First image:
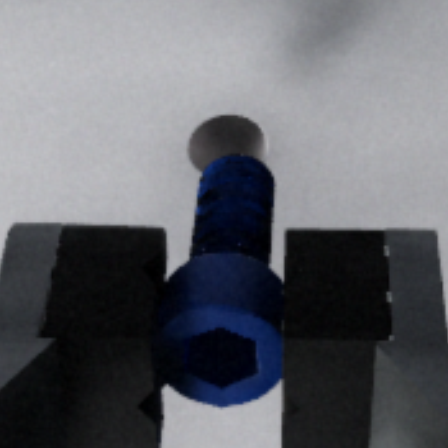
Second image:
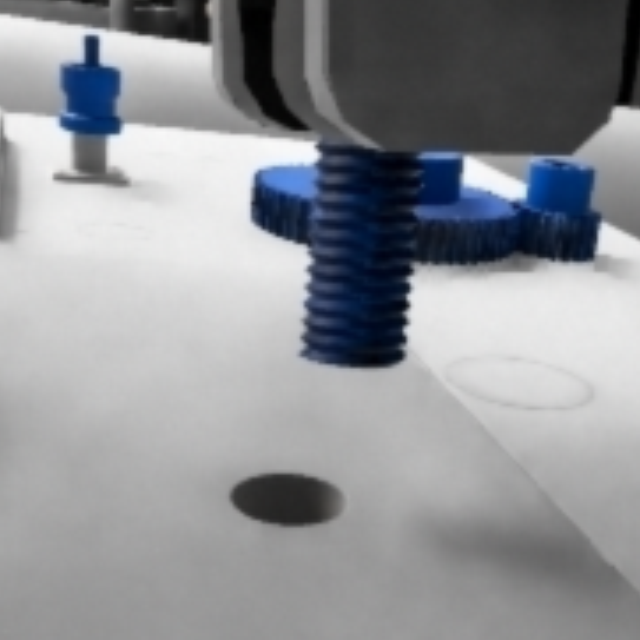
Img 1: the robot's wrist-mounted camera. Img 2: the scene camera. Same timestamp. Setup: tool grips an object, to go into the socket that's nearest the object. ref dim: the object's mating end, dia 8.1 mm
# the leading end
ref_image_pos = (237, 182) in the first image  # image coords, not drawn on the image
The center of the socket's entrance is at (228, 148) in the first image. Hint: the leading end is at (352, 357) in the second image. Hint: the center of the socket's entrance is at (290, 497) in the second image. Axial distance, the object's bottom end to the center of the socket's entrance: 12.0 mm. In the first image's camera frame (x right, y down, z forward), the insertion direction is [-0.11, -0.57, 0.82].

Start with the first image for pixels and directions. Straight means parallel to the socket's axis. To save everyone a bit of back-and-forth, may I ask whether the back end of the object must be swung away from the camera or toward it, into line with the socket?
Away
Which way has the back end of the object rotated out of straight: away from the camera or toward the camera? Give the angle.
Toward the camera, 2°
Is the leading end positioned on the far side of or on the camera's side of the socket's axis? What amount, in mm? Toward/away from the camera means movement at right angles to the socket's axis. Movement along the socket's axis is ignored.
camera's side, 3.8 mm
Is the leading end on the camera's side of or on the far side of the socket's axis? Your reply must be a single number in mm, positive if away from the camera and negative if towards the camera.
-3.8
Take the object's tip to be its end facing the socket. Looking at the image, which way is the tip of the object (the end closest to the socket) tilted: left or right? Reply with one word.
right
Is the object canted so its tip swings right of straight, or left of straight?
Right
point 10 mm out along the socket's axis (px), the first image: (234, 200)
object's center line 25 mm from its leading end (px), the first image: (222, 334)
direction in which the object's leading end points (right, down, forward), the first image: [0.01, -0.55, 0.83]
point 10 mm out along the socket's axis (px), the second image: (300, 380)
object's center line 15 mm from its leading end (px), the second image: (369, 158)
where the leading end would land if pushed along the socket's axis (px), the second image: (338, 496)
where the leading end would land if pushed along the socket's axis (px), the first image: (229, 120)
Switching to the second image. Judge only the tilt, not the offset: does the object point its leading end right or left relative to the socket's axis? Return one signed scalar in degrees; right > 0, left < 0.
+1
